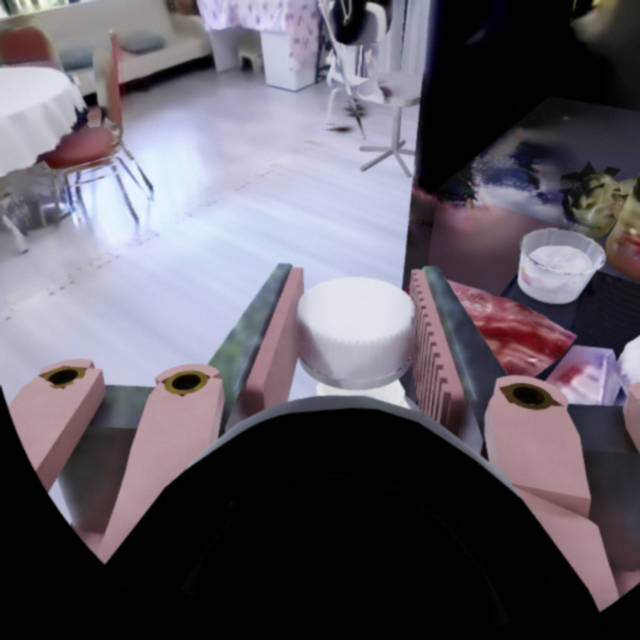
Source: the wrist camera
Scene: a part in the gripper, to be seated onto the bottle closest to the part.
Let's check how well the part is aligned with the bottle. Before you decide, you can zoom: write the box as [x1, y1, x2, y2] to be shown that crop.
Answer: [230, 310, 410, 490]
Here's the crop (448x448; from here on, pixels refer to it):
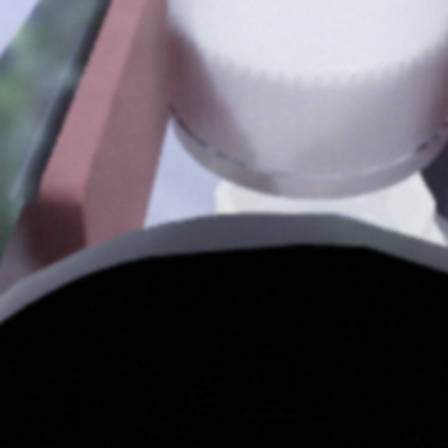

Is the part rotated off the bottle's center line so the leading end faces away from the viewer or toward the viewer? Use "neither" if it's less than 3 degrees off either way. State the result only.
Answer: Toward

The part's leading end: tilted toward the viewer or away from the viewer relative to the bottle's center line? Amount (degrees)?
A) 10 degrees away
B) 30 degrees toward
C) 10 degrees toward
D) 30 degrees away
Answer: C

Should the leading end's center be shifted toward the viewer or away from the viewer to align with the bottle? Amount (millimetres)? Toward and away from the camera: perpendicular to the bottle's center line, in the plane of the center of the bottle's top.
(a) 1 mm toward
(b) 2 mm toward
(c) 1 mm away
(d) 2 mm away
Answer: b

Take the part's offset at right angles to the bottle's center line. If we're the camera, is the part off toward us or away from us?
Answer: away from us

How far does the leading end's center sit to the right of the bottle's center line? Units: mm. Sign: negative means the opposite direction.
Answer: -2
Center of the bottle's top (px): [324, 197]
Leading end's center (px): [309, 103]
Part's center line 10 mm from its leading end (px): [311, 26]
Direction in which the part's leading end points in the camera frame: [0.02, 0.83, 0.56]
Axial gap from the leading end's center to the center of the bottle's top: 14 mm
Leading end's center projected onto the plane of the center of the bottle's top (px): [309, 186]
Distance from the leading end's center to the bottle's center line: 2 mm
